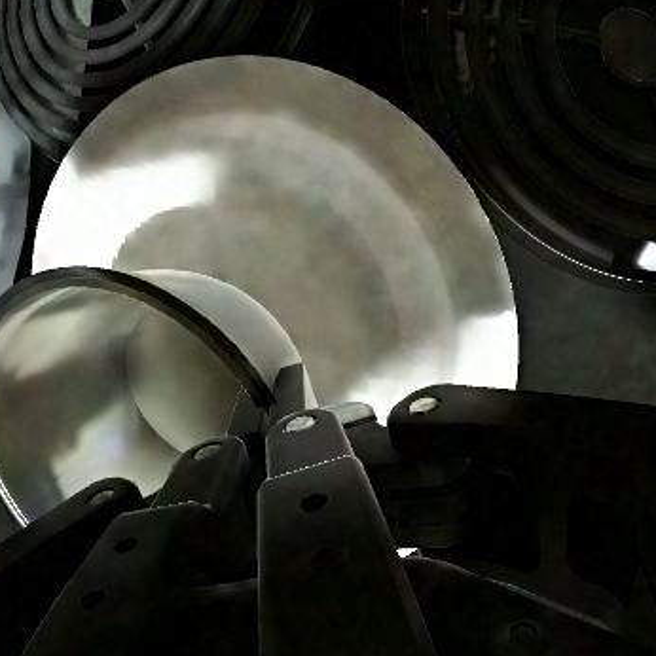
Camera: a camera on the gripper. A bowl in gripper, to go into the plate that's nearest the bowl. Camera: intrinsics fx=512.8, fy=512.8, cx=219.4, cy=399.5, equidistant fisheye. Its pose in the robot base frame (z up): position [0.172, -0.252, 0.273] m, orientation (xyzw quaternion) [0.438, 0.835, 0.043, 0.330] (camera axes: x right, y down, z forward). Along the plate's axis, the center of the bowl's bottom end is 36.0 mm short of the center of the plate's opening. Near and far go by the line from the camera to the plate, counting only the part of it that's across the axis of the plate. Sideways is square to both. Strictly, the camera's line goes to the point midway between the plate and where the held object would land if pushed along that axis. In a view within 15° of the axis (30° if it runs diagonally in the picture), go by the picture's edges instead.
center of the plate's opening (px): (211, 347)
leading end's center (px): (206, 382)
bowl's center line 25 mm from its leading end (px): (170, 414)
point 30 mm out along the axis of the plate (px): (168, 370)
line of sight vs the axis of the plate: 37°
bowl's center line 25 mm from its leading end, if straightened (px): (161, 410)
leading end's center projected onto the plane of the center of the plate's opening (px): (254, 352)
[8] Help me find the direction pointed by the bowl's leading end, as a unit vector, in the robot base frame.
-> [0.03, -0.12, -0.99]
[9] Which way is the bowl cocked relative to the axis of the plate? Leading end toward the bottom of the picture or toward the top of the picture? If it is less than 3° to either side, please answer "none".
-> up
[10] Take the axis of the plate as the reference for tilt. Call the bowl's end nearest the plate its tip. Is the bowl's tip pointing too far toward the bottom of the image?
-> No
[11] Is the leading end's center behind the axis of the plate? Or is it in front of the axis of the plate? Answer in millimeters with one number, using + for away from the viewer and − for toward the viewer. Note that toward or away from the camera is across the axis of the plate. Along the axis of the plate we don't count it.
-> -17.4
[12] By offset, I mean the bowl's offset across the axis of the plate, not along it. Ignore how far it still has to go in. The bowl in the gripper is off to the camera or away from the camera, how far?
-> To the camera, 17.4 mm.
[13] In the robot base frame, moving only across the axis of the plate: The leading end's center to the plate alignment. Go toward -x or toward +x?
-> +x
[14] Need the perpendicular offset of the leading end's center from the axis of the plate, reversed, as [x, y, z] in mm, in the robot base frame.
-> [10.8, -17.1, 0.0]
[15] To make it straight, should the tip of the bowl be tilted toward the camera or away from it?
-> The tip should be tilted 5° toward the camera.
